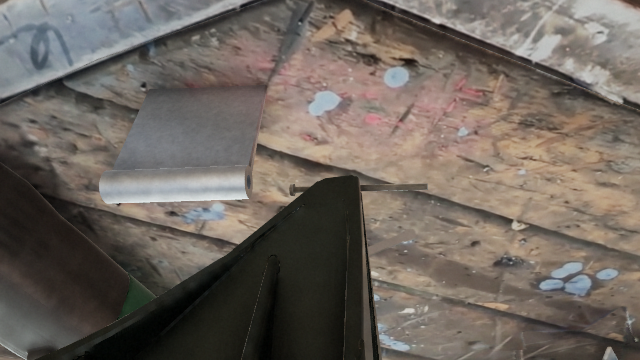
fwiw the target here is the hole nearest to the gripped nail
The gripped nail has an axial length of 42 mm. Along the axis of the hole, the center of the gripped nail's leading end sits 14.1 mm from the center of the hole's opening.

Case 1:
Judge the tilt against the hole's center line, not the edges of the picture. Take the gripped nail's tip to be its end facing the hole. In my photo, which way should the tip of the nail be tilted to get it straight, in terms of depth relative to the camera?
Toward the camera

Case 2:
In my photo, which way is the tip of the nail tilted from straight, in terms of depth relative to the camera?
Away from the camera
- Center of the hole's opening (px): (248, 181)
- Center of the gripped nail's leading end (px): (291, 190)
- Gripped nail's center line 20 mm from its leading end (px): (354, 188)
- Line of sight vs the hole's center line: 76°
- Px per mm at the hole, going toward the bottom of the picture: 3.1
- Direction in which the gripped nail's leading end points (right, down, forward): [-0.97, 0.03, 0.23]
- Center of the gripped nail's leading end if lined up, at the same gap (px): (292, 180)
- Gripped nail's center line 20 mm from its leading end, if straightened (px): (355, 187)
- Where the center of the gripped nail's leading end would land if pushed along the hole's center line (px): (246, 191)
